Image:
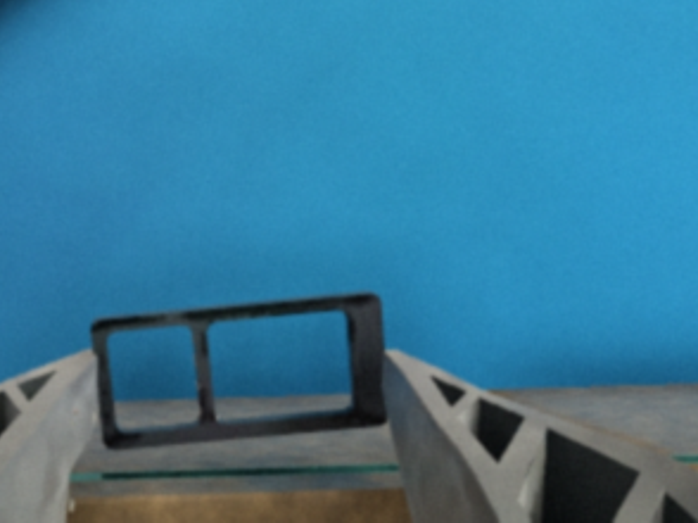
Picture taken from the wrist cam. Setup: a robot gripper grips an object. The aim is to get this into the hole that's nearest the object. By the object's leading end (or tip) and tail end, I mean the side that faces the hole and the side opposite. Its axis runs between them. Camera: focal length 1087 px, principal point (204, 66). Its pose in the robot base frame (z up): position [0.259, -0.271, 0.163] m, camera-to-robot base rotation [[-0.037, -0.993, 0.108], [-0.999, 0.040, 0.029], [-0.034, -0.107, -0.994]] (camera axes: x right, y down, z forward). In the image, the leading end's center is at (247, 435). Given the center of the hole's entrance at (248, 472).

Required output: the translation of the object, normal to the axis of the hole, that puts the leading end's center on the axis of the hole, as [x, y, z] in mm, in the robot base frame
[0.0, 0.0, -2.6]
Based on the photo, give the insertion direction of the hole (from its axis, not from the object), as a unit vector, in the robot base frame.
[-1.00, 0.00, 0.00]
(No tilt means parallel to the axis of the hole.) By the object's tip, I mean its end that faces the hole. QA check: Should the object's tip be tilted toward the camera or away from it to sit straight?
The tip should be tilted 10° toward the camera.
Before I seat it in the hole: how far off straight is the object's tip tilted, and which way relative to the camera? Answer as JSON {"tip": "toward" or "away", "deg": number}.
{"tip": "away", "deg": 10}
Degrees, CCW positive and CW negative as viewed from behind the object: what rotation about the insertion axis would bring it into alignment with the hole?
-8°
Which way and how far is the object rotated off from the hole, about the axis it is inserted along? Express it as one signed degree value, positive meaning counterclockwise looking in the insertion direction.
+8°
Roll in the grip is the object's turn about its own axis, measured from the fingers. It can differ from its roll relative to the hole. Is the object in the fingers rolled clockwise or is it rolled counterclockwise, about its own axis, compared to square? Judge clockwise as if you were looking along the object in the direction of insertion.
Counterclockwise
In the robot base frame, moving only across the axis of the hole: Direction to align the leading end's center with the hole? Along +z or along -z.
-z
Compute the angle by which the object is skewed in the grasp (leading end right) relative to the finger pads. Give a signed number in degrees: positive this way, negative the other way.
+2
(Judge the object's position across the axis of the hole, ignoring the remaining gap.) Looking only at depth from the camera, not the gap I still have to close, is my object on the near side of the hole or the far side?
It's on the near side.
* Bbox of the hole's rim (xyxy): [98, 464, 400, 479]
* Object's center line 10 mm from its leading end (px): (243, 343)
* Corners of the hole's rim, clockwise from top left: (101, 473), (396, 464), (400, 471), (98, 479)
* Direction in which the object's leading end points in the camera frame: [0.05, 1.00, 0.06]
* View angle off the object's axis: 68 degrees
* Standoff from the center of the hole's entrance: 4 mm
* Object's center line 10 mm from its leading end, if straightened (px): (243, 339)
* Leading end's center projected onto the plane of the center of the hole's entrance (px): (249, 478)
